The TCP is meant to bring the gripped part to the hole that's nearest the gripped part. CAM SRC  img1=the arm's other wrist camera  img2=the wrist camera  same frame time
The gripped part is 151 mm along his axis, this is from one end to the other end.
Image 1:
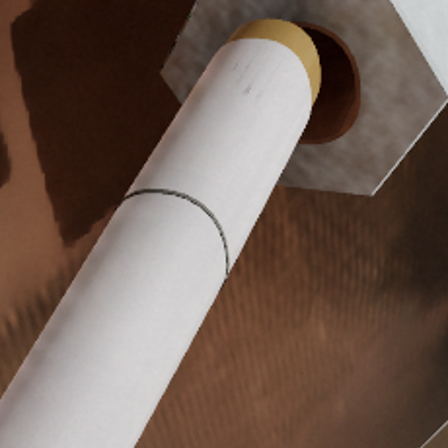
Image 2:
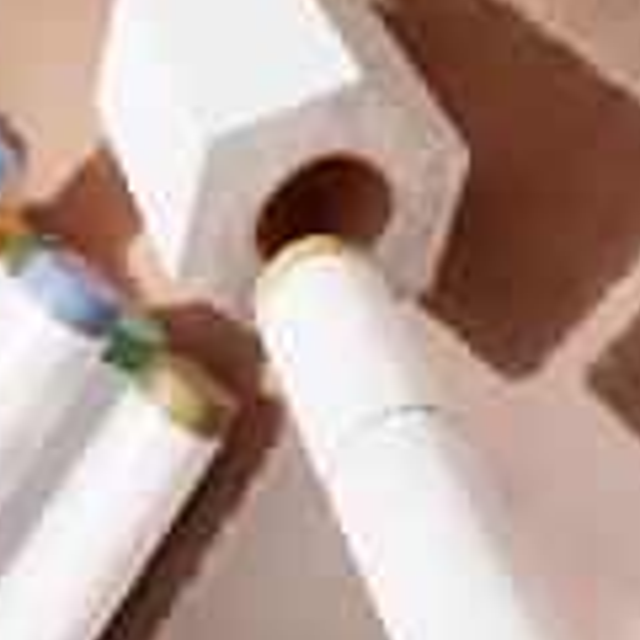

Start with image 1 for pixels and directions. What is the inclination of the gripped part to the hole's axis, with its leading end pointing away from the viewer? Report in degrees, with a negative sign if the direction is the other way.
+1
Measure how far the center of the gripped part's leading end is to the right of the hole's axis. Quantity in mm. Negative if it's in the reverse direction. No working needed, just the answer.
-3.9
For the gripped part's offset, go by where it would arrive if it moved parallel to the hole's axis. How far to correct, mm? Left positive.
-3.9 mm
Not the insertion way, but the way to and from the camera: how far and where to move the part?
5.2 mm farther from the camera
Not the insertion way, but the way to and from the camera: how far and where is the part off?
5.2 mm too close to the camera
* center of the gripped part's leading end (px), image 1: x=275, y=65
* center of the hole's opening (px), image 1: x=297, y=84
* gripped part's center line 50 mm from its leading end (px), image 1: x=124, y=325
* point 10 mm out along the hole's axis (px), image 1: x=272, y=131
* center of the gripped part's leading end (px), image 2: x=307, y=281
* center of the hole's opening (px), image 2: x=324, y=218
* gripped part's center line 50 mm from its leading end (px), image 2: x=436, y=547
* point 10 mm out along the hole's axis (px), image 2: x=348, y=262
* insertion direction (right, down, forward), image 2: [-0.38, -0.53, 0.76]
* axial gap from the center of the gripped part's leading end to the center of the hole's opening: 5.0 mm
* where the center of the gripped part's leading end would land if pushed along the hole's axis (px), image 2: x=295, y=258
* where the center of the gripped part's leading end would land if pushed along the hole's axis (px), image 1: x=288, y=42
